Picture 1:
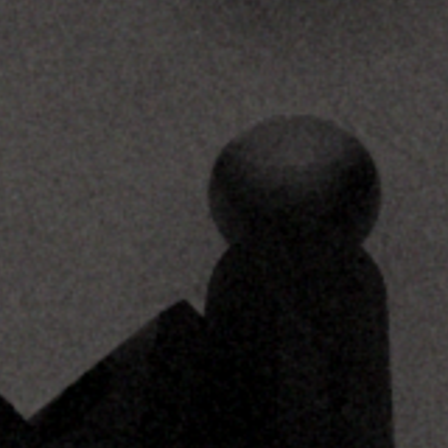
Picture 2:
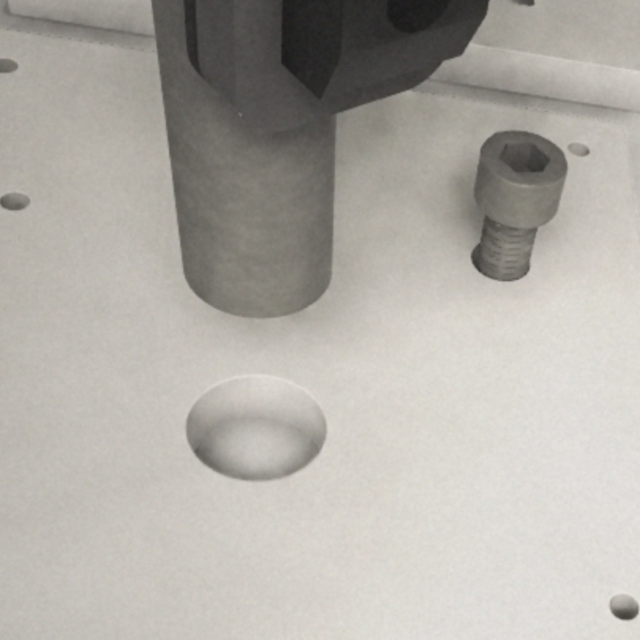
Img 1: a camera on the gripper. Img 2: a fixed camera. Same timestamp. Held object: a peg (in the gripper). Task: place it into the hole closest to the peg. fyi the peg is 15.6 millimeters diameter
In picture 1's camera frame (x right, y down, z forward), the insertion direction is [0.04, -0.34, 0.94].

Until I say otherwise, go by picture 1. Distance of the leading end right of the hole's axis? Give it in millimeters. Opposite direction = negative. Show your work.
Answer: Leading end at x=296, y=300, hole at x=294, y=194
Gap along the axis ≈ 25.6 mm
Pushed straight in, it lands at x=298, y=179
Its miss has a component of 3.3 px right
Scale that way ≈ 10.23 px/mm
Offset = 3.3 / 10.23 = 0.3 mm
Final answer: 0.3
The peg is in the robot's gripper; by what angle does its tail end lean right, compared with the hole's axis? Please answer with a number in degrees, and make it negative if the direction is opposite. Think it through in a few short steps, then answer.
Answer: Leading end at x=296, y=300
10 mm back along its center line: x=294, y=359
If it were straight, that would be at x=296, y=357
The difference has a component of 1.9 px left
At about 12.28 px/mm, that's 1.9 / 12.28 = 0.2 mm
Its tail end leans asin(0.2 / 10) = 1° that way, so its leading end points right
Final answer: -1
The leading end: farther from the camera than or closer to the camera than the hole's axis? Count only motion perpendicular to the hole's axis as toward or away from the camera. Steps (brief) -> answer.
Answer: Picture 1: leading end at x=296, y=300, hole at x=294, y=194
Picture 2: leading end at x=259, y=269, hole at x=257, y=425
Let g be the gap along the axis, d the offset away from picture 1's camera, and s the offset to the right in picture 1
s ≈ 0.3 mm
In picture 1 it looks 9.1 mm out along the axis: 0.41 g + 0.91 d = 9.1
In picture 2 it looks 17.2 mm out along the axis: 0.62 g - 0.77 d - 0.12 s = 17.2
Solving: g = 25.8 mm, d = -1.6 mm
Final answer: Closer
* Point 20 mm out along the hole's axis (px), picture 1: x=293, y=287
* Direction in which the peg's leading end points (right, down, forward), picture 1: [0.05, -0.35, 0.93]
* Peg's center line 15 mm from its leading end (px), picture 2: x=254, y=160
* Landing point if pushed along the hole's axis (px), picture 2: x=262, y=416
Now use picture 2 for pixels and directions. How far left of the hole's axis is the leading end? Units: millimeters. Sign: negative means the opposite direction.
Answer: -0.6
